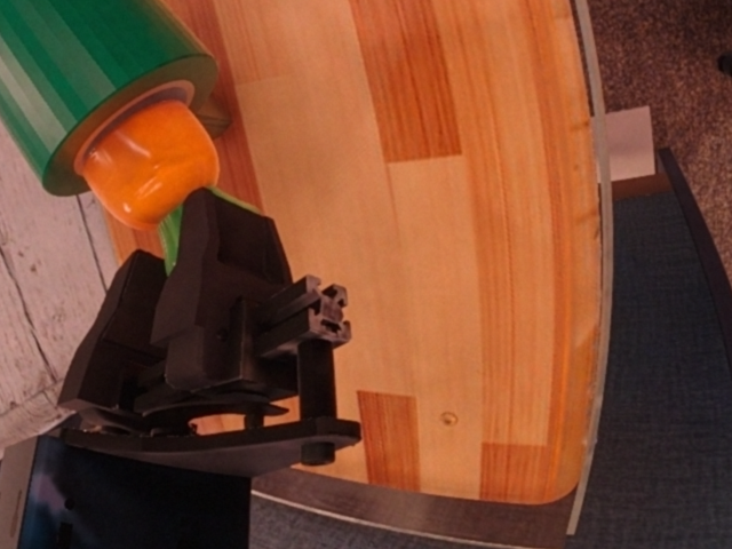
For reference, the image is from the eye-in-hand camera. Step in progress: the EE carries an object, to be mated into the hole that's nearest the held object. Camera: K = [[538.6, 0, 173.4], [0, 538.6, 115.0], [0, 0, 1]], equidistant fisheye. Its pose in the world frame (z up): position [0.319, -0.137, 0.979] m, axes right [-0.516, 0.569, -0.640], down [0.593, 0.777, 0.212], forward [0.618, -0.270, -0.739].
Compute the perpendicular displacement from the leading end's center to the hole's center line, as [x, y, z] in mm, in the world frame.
[-3.4, -0.2, 0.4]
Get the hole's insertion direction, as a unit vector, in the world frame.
[0.06, -1.00, 0.00]
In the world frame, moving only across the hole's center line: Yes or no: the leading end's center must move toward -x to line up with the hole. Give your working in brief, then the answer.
Move to the right ≈ 2.2 mm, along [-0.72, -0.04, -0.70]
Move away from the viewer ≈ -2.6 mm, along [0.69, 0.04, -0.72]
x: 2.2 × -0.72 + -2.6 × 0.69 = -3.4 mm
=> Yes
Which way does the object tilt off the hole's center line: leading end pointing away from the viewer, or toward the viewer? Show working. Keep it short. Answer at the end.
If it were straight, the object would be seen about 72° from end-on
It's seen about 69° from end-on
Its back end leans 72 - 69 = 3° toward the viewer, so its leading end points away from the viewer
=> Away
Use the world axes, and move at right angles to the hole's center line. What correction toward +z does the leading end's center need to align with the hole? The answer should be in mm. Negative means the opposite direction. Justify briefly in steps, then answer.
Move to the right ≈ 2.2 mm, along [-0.72, -0.04, -0.70]
Move away from the viewer ≈ -2.6 mm, along [0.69, 0.04, -0.72]
z: 2.2 × -0.7 + -2.6 × -0.72 = 0.3 mm
=> 0.3
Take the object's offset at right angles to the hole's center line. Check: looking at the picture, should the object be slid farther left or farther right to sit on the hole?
Farther right
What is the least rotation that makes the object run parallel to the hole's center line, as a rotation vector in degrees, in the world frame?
[-2, 0, -1]
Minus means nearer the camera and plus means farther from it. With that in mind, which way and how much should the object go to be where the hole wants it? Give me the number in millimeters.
-2.6 mm
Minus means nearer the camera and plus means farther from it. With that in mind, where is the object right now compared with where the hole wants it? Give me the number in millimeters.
+2.6 mm
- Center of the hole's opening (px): (135, 131)
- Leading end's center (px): (134, 141)
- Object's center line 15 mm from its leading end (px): (162, 180)
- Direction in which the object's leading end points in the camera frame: [-0.58, -0.73, 0.35]
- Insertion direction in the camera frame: [-0.60, -0.74, 0.31]
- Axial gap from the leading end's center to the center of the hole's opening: 1.3 mm
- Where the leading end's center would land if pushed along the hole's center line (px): (131, 138)
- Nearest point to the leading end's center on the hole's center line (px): (138, 135)
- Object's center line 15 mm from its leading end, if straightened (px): (163, 180)
